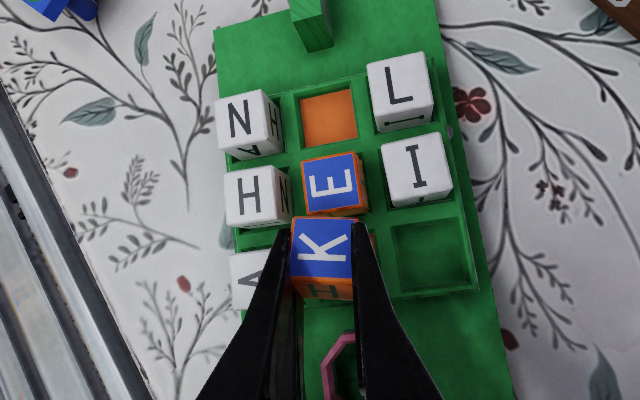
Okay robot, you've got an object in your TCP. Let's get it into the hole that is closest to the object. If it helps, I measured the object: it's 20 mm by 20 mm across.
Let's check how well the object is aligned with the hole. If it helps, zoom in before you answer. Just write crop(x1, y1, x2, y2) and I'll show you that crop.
crop(230, 180, 380, 330)
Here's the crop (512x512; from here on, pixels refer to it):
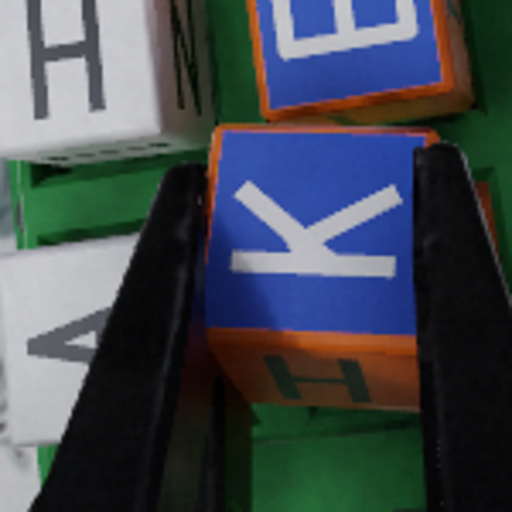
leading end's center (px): (339, 306)
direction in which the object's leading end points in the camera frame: [0.12, 0.48, 0.87]
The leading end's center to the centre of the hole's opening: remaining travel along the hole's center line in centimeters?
Unclear from nearly end-on: probably 1.30 to 2.80 cm. A look from the side would help.
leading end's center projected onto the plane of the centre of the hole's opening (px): (369, 298)
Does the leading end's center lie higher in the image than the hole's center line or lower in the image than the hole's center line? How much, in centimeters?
0.06 cm lower
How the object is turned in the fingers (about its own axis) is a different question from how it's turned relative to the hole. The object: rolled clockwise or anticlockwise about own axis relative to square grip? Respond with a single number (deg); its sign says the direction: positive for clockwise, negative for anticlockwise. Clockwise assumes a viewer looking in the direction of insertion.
6.1
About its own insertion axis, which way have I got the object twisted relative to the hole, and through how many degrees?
Clockwise, through 8.9 degrees.
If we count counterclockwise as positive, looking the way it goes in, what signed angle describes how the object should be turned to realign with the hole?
8.9°
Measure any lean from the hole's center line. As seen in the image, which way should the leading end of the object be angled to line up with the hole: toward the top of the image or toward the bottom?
top
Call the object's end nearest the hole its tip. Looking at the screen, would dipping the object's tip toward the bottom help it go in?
No
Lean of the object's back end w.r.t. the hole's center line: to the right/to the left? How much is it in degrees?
5.0° right
